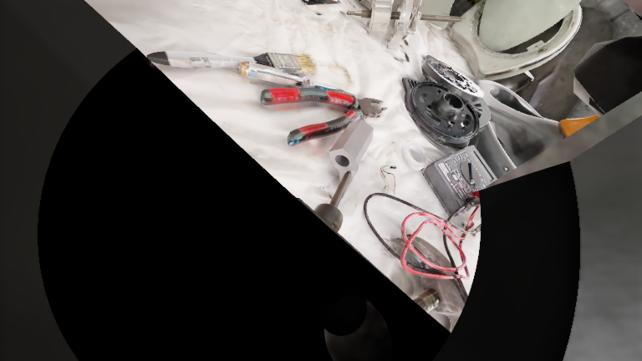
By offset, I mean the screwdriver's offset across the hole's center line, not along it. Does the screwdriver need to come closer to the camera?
Yes.

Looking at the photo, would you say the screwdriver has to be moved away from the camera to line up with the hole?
No

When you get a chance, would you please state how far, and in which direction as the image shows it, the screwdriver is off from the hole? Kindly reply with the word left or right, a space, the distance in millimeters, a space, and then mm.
right 10 mm

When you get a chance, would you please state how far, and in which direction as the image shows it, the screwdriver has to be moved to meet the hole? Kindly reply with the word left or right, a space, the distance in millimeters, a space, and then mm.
left 10 mm

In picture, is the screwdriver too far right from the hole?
Yes

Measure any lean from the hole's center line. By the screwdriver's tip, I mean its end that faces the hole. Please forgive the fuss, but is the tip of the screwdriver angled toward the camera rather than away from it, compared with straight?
No

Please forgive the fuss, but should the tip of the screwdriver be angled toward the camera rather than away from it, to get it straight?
Yes
